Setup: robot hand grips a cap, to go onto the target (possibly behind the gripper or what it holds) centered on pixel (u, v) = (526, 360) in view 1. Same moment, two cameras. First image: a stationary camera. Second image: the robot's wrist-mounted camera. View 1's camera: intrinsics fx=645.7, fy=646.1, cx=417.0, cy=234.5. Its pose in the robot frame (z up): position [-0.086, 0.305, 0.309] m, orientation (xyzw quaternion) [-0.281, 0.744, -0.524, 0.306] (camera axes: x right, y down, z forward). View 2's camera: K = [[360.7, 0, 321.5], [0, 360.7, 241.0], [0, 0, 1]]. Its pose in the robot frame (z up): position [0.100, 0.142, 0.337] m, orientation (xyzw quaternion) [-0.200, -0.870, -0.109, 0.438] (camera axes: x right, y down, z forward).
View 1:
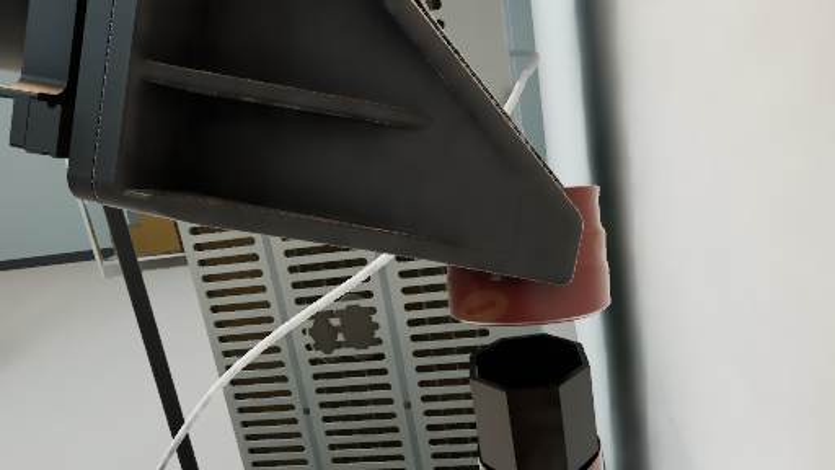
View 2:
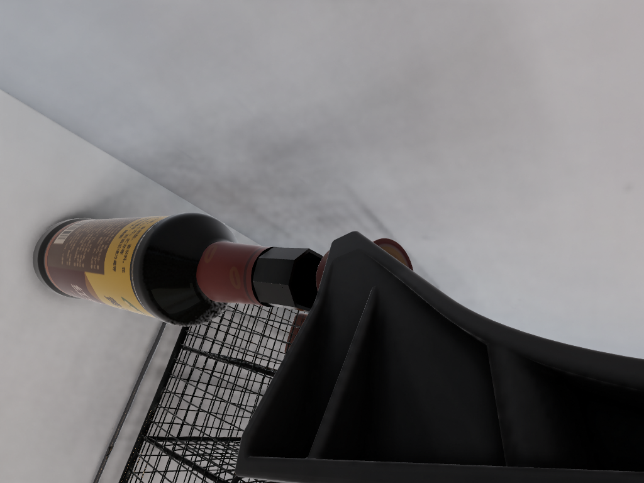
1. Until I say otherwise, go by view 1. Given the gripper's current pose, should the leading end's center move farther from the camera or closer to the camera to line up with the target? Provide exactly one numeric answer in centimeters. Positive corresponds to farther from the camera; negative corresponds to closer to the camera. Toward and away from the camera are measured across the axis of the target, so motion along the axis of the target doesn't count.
0.6
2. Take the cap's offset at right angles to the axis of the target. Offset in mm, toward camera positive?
6 mm
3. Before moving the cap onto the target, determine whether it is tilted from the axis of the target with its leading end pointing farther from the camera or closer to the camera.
closer
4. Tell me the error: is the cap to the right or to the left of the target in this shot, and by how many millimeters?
To the right, 2 millimeters
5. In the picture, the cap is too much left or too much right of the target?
Too much right
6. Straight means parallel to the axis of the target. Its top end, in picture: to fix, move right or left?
left
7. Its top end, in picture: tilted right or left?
right
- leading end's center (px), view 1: x=529, y=315
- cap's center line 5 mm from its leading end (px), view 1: x=527, y=290
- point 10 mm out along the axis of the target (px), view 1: x=521, y=317
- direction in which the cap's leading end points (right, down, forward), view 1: [0.09, 1.00, 0.00]
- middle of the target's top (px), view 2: x=309, y=280
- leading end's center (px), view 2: x=343, y=282
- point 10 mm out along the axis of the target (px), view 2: x=329, y=282
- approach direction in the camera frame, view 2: [-0.81, -0.01, 0.59]
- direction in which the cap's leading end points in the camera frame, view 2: [-0.64, 0.12, 0.76]
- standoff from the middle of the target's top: 1.3 cm
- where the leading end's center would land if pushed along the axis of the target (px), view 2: x=318, y=280
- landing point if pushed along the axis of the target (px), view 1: x=536, y=372
